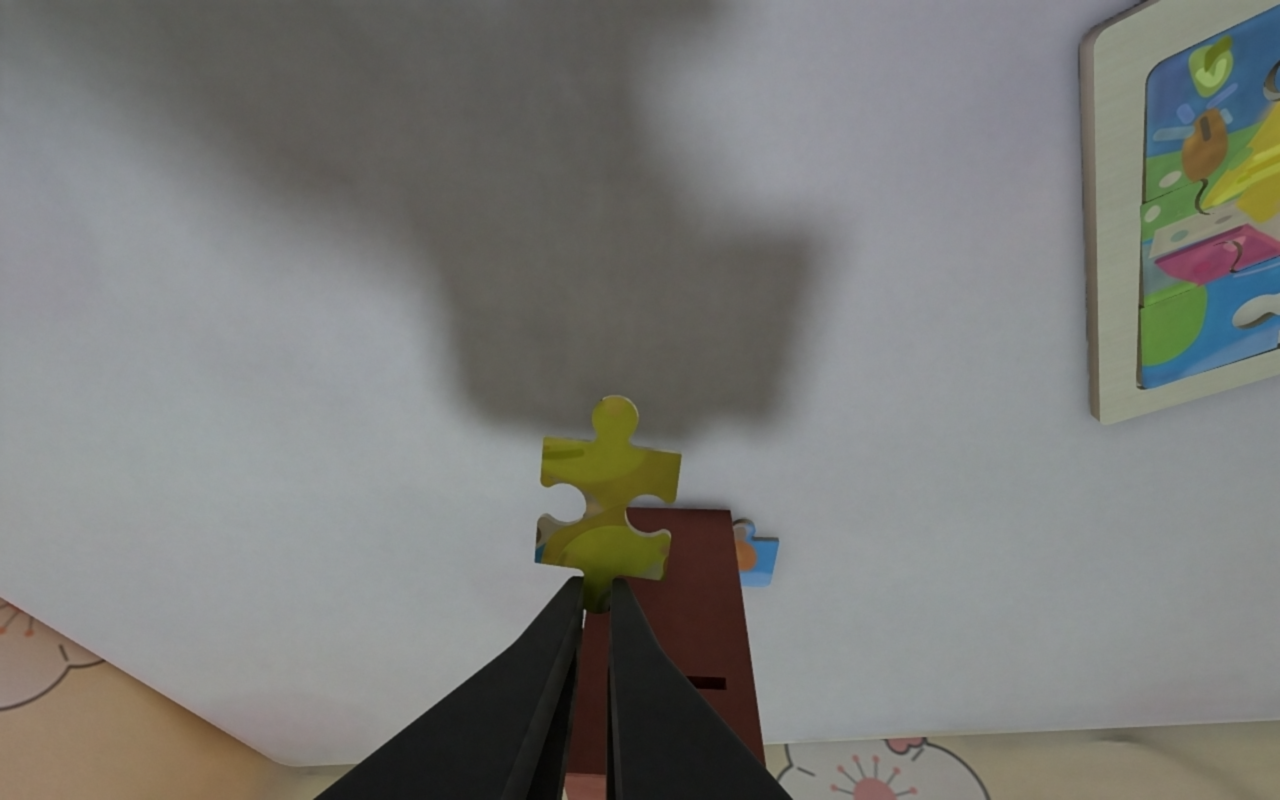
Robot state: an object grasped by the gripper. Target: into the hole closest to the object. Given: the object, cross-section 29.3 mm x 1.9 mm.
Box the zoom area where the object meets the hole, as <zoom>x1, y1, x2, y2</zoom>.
<zoom>390, 310, 830, 750</zoom>
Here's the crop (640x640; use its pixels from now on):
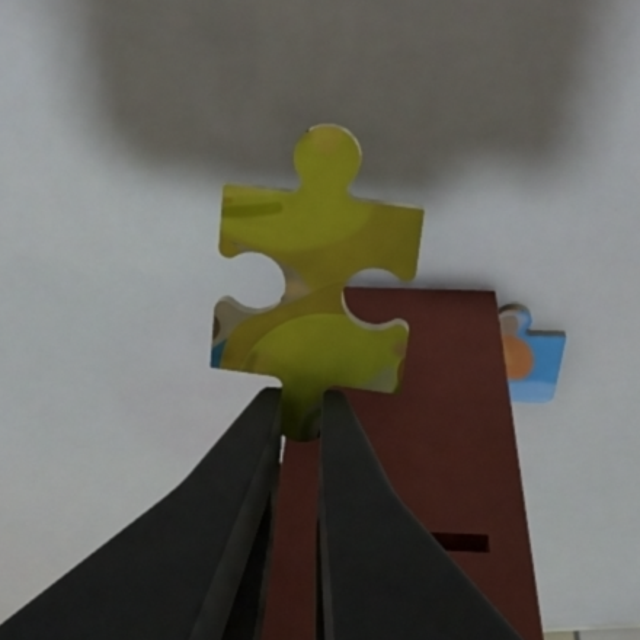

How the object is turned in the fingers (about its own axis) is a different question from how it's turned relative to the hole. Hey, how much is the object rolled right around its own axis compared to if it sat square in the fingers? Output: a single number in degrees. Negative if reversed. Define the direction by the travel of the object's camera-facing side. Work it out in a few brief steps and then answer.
Across its leading end, its midline runs from (277, 434) to (321, 441)
Square in the fingers, that would run from (277, 436) to (321, 440)
So it's rolled about 5° left
=> -5

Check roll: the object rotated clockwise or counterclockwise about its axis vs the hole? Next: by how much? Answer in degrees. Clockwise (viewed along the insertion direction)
clockwise, 3°

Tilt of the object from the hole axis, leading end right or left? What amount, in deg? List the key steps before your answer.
Leading end at (299, 438)
30 mm back along its center line: (317, 256)
If it were straight, that would be at (283, 307)
The difference has a component of 30.1 px right
At about 7.19 px/mm, that's 30.1 / 7.19 = 4.2 mm
Its rear end leans asin(4.2 / 30) = 8° that way, so its leading end points left
=> left, 8°

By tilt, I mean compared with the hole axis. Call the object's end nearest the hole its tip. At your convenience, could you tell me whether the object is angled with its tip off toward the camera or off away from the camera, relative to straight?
Toward

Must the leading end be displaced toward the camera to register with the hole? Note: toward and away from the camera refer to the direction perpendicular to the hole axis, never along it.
no

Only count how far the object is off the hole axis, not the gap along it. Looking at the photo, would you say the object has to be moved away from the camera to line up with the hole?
Yes

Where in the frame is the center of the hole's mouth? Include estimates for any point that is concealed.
(407, 540)

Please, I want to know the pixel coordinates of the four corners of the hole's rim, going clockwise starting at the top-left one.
(327, 527), (488, 534), (489, 552), (326, 545)

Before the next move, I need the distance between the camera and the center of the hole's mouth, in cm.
15.4 cm

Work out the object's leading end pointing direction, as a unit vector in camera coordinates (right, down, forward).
[-0.11, 0.98, 0.19]

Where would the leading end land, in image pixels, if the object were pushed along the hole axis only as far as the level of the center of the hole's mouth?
(313, 554)
